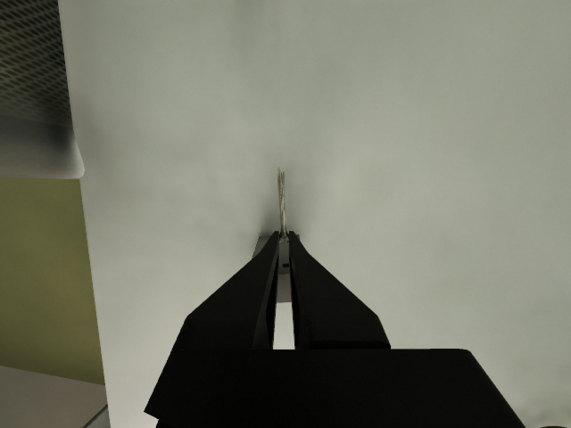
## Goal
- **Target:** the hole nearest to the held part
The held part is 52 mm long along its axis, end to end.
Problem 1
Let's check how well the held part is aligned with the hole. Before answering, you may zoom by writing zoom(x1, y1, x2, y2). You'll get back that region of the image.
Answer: zoom(210, 190, 320, 300)
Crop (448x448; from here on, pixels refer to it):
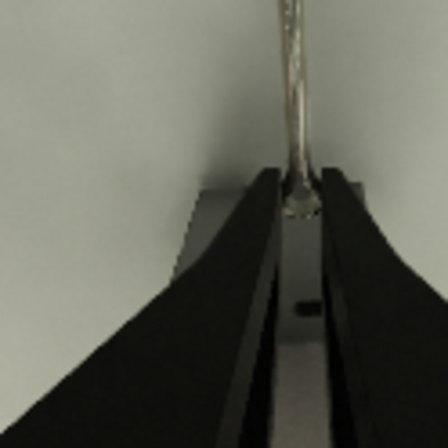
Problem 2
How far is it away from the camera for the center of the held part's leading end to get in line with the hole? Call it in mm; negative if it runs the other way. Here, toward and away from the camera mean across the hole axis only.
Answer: +2
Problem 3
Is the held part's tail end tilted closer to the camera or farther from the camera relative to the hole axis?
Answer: closer
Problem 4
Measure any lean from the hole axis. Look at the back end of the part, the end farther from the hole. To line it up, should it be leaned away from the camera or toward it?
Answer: Away
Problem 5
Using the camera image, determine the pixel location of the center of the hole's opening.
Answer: (317, 307)
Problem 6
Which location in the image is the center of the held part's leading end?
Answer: (302, 215)
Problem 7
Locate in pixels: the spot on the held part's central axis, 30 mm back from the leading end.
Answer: (294, 59)
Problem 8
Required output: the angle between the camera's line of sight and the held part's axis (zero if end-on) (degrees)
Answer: 48.4°
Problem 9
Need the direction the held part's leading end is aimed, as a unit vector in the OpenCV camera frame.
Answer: [0.03, 0.85, 0.53]
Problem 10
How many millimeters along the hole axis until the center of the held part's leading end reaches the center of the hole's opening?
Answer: 19 mm
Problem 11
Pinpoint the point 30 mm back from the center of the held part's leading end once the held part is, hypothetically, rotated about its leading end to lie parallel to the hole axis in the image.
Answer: (291, 42)
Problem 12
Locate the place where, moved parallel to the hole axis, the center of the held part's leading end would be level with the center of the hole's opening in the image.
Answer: (308, 314)
